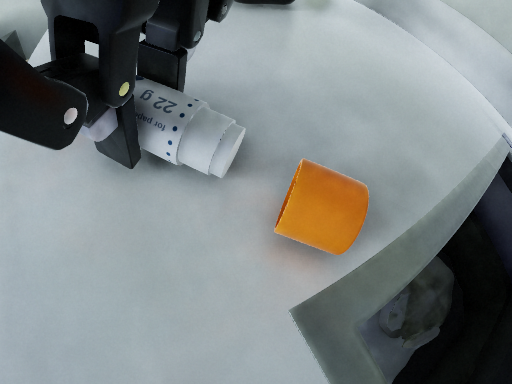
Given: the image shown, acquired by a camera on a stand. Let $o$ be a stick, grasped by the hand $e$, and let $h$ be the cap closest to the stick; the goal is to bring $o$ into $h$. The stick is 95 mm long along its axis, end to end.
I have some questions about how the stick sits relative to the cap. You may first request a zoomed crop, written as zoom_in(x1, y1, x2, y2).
zoom_in(110, 0, 390, 280)
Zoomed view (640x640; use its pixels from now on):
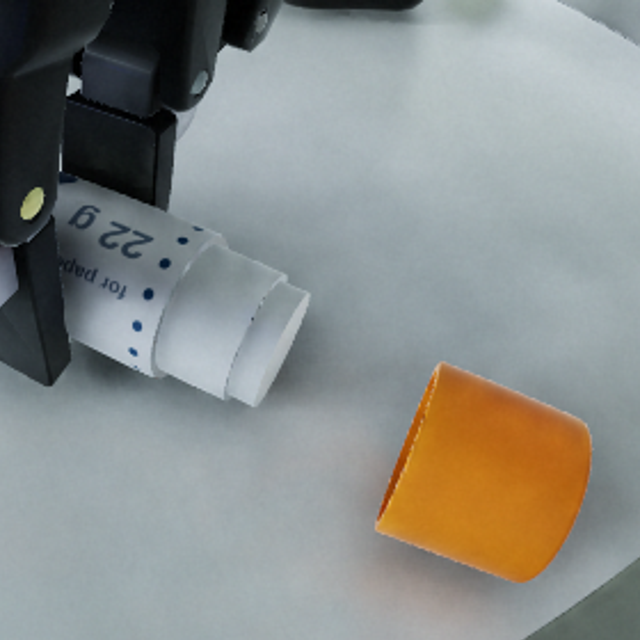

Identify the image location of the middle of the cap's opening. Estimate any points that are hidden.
(407, 445)

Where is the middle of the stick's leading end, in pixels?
(282, 350)

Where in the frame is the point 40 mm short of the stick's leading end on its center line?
(87, 261)

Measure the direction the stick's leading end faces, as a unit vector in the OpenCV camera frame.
[0.90, 0.43, 0.05]

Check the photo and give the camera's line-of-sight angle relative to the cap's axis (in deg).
87.0°

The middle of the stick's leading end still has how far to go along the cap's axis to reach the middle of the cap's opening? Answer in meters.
0.0249 m

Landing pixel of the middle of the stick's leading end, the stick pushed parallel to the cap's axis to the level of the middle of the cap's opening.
(421, 402)

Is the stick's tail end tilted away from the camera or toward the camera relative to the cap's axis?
Toward

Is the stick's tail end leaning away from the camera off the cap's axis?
No

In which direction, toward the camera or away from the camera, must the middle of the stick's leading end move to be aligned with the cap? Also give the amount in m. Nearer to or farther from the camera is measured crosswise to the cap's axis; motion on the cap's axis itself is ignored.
Unclear from this view: somewhere between 0.0190 m toward and 0.0030 m away. I'd look again from closer, or from another side.

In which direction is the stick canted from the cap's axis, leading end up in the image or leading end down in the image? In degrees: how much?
Down, 4.8°
